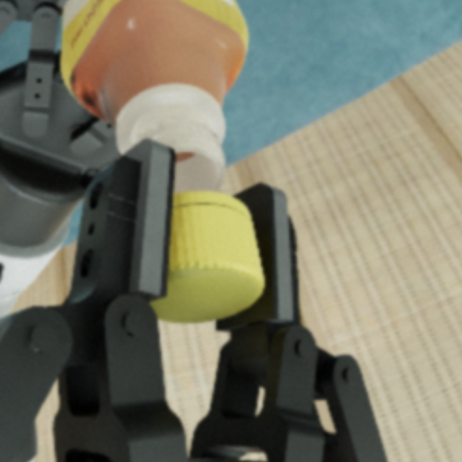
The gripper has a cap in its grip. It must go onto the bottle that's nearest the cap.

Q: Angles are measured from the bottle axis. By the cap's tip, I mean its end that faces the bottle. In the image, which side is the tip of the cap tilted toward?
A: Right
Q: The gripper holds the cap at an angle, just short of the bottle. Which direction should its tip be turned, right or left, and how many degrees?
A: Left, 4 degrees
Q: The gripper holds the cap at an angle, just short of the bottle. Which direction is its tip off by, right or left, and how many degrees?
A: Right, 4 degrees
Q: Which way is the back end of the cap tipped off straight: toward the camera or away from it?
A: The back end is tipped away from the camera.
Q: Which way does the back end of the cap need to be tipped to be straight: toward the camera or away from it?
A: The back end needs to be tipped toward the camera.
